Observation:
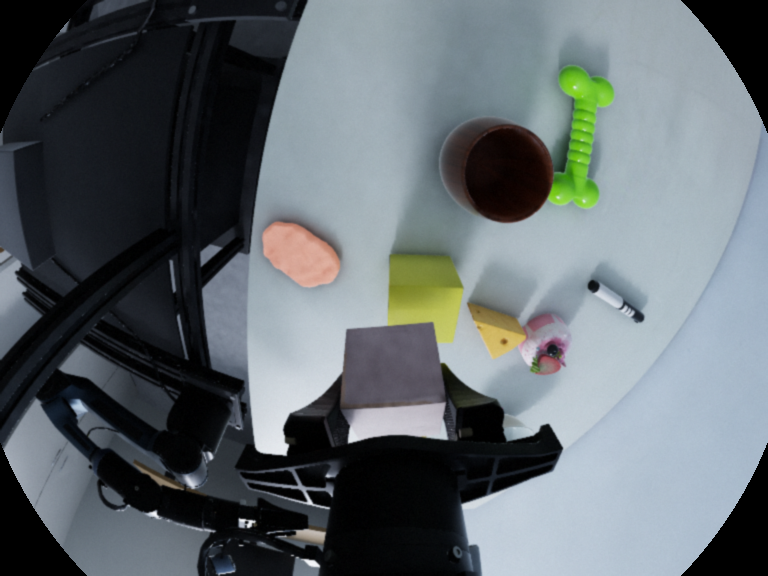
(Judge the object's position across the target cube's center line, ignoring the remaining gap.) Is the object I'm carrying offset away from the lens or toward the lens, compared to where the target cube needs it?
It's offset away from the lens.
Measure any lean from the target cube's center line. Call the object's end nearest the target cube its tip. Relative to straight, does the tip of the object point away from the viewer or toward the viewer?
toward
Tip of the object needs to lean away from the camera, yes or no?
Yes
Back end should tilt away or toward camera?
toward
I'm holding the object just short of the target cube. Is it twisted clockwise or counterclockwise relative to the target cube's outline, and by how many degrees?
Counterclockwise, 7 degrees.
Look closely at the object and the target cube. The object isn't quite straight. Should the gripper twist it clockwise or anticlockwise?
clockwise
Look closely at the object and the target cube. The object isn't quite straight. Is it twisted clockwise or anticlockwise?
anticlockwise
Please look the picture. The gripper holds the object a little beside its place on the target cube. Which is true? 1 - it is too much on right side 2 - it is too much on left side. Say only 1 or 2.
2
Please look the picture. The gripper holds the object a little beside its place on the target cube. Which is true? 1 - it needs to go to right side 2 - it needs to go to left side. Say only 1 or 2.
1
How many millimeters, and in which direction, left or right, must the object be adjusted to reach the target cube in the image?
26.5 mm, right
